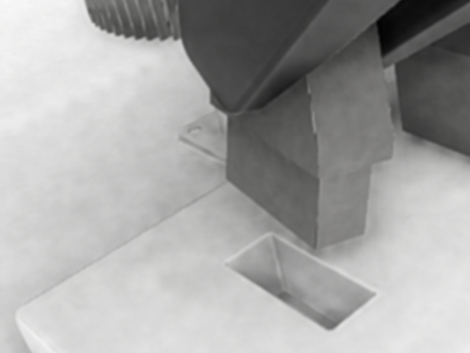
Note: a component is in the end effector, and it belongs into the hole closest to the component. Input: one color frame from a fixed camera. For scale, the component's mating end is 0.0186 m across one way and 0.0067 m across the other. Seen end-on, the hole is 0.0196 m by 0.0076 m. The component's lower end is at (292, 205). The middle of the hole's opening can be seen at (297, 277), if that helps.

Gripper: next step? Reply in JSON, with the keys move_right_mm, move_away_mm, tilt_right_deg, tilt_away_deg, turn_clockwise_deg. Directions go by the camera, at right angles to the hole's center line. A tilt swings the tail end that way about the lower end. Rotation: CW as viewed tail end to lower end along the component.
{"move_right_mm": -1.3, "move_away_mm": -1.1, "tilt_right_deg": -14, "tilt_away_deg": -5, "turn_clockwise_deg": -7}
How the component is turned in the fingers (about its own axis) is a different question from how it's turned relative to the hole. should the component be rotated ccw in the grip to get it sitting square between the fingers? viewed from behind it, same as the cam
yes
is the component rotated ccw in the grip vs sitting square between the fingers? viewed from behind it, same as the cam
no
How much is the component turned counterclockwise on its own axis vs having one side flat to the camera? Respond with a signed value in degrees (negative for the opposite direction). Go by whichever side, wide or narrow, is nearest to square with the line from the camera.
36
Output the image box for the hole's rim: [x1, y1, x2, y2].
[223, 231, 377, 331]
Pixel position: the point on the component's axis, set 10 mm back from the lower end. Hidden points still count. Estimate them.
(297, 125)
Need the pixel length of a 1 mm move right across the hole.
8.4
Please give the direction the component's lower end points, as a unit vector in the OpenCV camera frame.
[-0.11, 0.90, 0.42]
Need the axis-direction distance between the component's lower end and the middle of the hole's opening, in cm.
1.0 cm
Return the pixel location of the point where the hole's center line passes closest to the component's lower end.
(282, 212)
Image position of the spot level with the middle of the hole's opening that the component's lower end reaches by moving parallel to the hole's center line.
(306, 269)
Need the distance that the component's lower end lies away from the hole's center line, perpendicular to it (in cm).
0.2 cm
